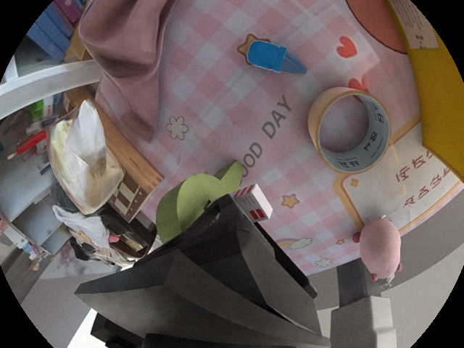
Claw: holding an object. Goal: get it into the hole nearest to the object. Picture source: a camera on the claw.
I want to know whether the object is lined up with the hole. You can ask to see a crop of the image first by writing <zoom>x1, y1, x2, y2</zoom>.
<zoom>180, 150, 290, 260</zoom>
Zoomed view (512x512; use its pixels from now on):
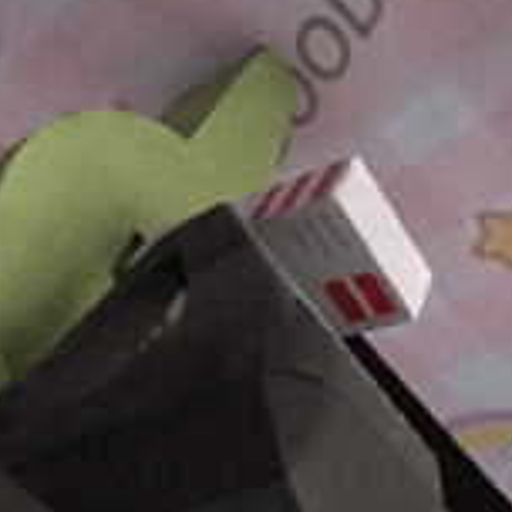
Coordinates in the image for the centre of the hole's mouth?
(170, 301)
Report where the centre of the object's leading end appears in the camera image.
(179, 296)
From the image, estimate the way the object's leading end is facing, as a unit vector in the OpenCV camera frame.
[-0.73, 0.33, 0.60]
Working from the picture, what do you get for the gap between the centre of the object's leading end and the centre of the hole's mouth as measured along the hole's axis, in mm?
2.8 mm
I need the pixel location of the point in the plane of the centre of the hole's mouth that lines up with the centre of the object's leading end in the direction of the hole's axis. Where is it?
(168, 301)
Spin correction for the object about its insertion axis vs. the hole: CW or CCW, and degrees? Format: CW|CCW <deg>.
CCW 6
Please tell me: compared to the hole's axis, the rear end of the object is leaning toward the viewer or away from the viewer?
Toward
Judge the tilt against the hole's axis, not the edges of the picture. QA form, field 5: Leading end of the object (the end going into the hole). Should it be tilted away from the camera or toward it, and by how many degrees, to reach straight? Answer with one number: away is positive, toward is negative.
-6°
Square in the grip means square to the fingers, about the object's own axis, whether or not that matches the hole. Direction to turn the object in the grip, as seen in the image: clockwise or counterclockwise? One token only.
counterclockwise
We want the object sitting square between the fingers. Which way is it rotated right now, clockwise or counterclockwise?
Right now it's rotated clockwise, by 6°.
